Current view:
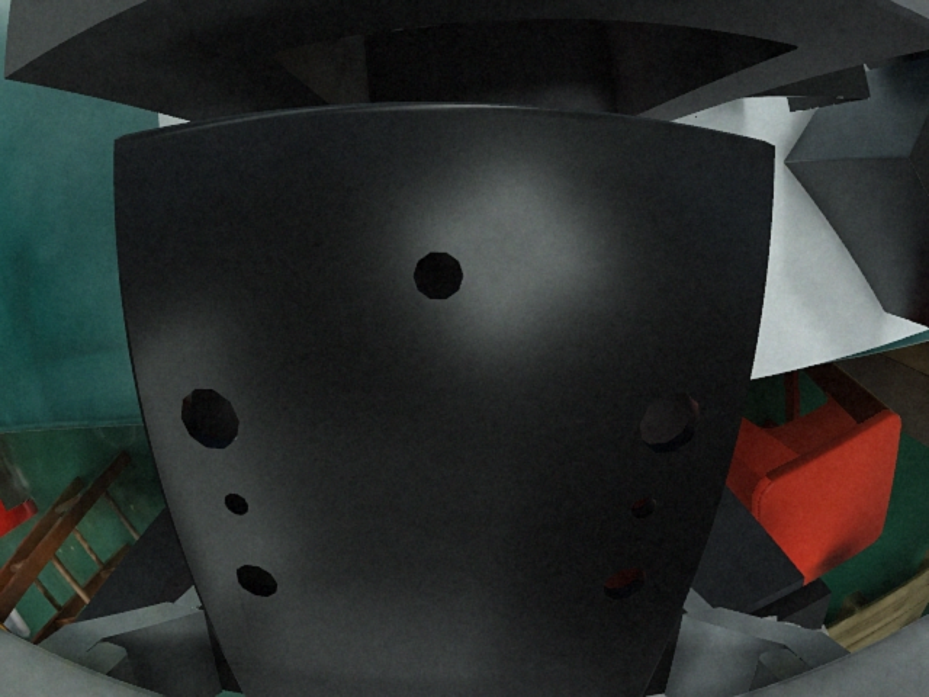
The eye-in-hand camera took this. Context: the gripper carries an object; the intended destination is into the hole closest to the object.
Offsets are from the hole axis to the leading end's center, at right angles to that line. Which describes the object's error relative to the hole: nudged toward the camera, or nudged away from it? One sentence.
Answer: It's nudged toward the camera.

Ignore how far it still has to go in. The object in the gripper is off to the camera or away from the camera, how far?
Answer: To the camera, 16.1 mm.

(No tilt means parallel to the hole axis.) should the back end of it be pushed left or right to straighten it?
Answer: right

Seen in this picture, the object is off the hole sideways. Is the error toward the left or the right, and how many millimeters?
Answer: Toward the left, 13.4 mm

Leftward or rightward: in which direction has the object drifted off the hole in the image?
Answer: Leftward

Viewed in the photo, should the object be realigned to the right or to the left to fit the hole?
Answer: Right
